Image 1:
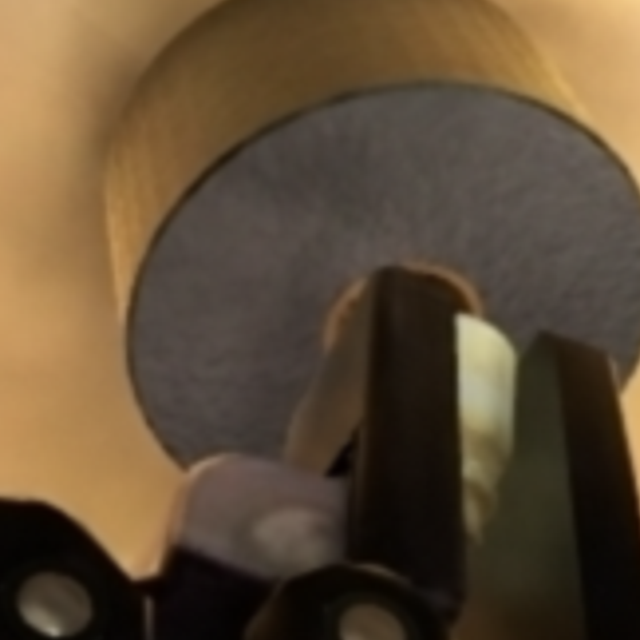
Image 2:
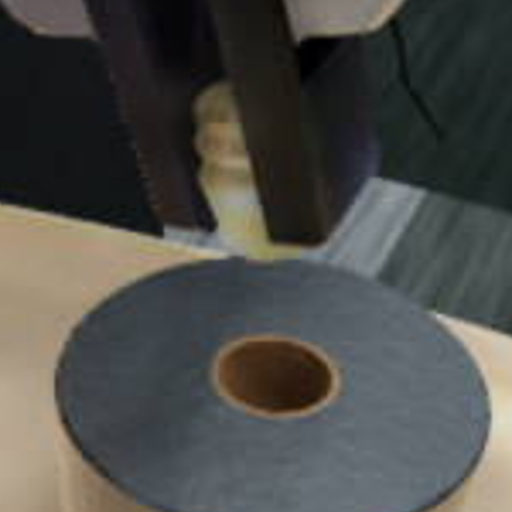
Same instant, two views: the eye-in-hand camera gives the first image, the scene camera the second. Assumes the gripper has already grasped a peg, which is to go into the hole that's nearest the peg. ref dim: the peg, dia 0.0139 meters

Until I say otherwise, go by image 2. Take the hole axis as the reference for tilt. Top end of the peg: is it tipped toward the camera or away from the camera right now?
toward
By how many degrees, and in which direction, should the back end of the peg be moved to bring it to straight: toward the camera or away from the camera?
13°, away from the camera
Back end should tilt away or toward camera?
away
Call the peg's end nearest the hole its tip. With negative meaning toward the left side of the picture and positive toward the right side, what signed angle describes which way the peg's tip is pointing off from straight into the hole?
+18°
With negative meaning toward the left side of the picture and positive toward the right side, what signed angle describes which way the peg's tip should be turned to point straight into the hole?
-18°
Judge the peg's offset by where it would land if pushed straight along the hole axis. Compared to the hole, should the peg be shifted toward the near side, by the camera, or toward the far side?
Toward the near side, 9.1 mm.
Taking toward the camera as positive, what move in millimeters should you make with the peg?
9.1 mm
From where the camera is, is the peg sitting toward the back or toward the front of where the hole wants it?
back
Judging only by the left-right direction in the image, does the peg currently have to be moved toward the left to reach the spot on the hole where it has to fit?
No
